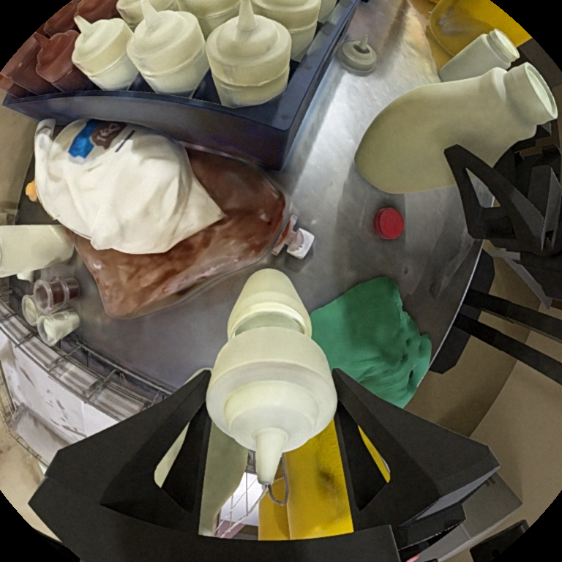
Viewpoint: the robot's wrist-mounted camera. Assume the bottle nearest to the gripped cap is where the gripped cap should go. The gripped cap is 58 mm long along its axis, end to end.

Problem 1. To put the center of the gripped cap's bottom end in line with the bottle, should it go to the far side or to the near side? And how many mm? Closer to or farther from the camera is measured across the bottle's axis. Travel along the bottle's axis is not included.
0 mm
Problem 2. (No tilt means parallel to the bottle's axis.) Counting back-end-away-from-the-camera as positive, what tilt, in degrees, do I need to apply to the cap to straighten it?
-7 degrees
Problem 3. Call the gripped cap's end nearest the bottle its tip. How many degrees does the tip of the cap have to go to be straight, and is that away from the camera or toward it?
7°, away from the camera
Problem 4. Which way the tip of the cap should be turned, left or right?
It should be turned to the left.
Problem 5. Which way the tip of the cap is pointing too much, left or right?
It points too much to the right.
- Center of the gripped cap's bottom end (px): (271, 375)
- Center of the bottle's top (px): (270, 350)
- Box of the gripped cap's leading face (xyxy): [215, 326, 328, 412]
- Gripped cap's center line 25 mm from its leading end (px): (271, 414)
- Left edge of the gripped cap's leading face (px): (215, 374)
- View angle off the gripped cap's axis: 40°
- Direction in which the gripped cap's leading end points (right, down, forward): [-0.03, -0.30, 0.95]
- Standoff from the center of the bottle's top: 27 mm
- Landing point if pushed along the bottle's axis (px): (270, 350)
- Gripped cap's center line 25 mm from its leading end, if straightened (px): (273, 409)
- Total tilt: 7°
